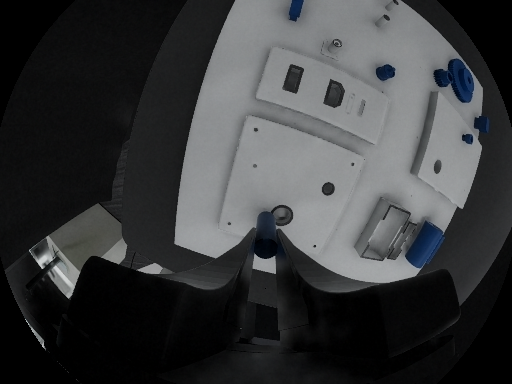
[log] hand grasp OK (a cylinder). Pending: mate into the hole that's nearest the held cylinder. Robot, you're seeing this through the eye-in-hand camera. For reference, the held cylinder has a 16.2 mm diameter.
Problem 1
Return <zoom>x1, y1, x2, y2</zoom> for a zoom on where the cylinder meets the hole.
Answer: <zoom>220, 180, 320, 280</zoom>
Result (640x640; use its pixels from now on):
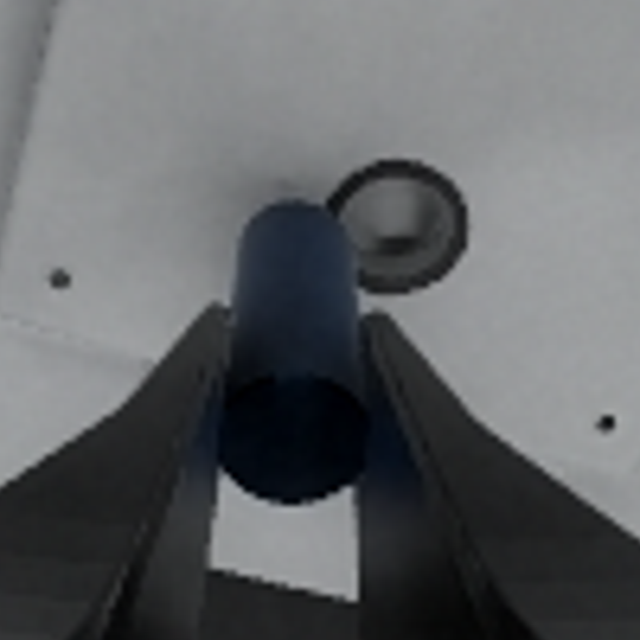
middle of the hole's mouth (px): (395, 230)
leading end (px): (295, 253)
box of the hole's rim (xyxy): [336, 176, 453, 281]
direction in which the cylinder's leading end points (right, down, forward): [0.06, -0.24, 0.97]
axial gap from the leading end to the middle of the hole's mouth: 6 mm
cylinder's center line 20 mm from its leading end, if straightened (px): (294, 328)
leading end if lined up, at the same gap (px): (398, 249)
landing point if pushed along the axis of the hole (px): (295, 234)
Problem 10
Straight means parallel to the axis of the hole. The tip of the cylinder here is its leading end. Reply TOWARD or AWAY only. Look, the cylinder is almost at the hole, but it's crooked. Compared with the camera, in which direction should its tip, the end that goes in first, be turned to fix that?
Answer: TOWARD
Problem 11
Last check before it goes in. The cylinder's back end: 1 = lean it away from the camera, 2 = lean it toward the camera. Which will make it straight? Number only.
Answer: 1
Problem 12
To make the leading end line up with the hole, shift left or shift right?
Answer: right
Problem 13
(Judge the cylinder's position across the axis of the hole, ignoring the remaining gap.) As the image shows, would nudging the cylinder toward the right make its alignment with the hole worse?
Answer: No
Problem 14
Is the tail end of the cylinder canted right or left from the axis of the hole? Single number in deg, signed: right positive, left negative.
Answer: 1
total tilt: 5°
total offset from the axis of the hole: 14 mm
